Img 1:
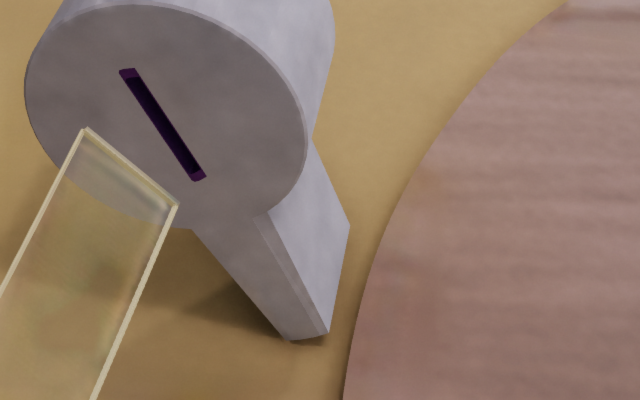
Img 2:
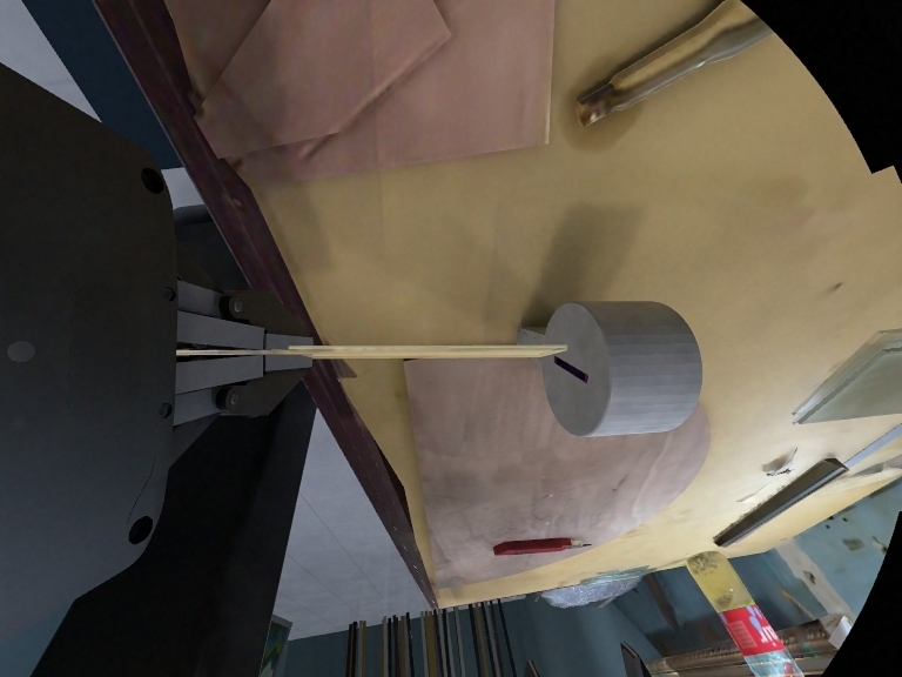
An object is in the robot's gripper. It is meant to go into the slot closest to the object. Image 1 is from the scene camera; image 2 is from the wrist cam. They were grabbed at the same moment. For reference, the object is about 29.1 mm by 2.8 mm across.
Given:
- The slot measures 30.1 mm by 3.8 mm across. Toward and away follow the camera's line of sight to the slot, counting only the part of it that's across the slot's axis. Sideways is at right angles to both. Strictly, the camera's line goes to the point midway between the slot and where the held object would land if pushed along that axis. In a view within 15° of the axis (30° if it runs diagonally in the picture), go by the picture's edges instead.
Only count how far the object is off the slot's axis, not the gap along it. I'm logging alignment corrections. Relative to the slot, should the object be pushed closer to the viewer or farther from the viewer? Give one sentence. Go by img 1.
It should be pushed closer to the viewer.
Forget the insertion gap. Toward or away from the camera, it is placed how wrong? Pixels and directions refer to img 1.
Too far away from the camera
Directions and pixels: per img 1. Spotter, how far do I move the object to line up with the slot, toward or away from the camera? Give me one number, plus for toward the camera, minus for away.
+8 mm
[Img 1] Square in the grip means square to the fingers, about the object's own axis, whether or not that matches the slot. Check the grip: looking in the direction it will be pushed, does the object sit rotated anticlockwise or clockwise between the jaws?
It sits rotated anticlockwise between the jaws.
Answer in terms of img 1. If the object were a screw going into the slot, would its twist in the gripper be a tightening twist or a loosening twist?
It would be a loosening twist of 7.6 degrees.
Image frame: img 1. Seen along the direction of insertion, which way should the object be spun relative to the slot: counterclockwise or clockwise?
It should be spun clockwise.
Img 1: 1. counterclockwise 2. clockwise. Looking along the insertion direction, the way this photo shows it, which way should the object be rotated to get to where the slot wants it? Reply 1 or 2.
2
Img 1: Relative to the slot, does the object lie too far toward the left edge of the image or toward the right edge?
It lies too far toward the left edge.
